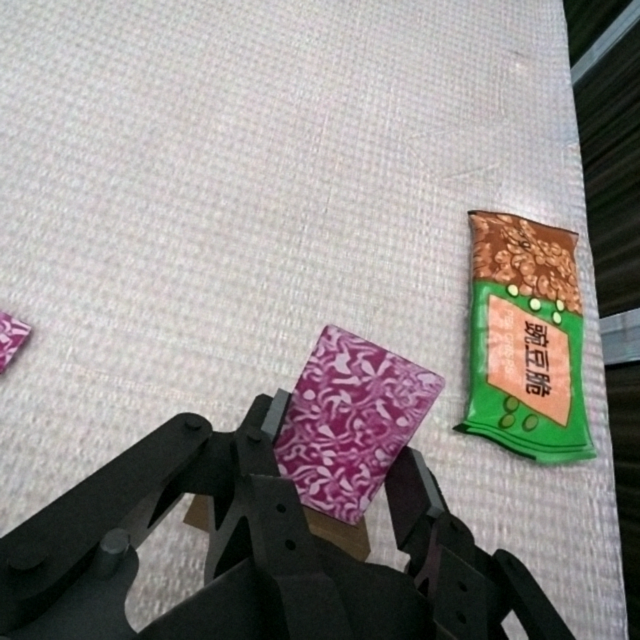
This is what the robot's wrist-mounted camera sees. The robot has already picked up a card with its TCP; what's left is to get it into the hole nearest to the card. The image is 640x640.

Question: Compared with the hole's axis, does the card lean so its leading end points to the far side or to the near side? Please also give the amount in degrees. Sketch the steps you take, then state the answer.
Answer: If it were straight, the card would be seen about 55° from end-on
It's seen about 50° from end-on
Its back end leans 55 - 50 = 5° to the near side, so its leading end points to the far side
Answer: 5° to the far side
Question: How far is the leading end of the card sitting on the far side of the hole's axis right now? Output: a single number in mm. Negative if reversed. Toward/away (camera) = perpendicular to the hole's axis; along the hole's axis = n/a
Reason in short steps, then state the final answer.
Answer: Leading end at (302, 504), hole at (294, 500)
Gap along the axis ≈ 2.5 mm
Pushed straight in, it lands at (300, 508)
Its miss has a component of 3.6 px to the near side
Scale that way ≈ 1.32 px/mm
Offset = 3.6 / 1.32 = 2.7 mm
Answer: -2.7
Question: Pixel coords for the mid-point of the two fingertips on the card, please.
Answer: (339, 439)
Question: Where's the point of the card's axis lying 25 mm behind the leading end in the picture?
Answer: (324, 464)
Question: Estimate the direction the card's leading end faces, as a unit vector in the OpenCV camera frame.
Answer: [-0.43, 0.87, 0.24]
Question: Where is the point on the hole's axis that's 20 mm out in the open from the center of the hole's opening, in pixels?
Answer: (311, 467)
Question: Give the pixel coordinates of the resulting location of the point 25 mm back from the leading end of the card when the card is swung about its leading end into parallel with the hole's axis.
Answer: (325, 461)
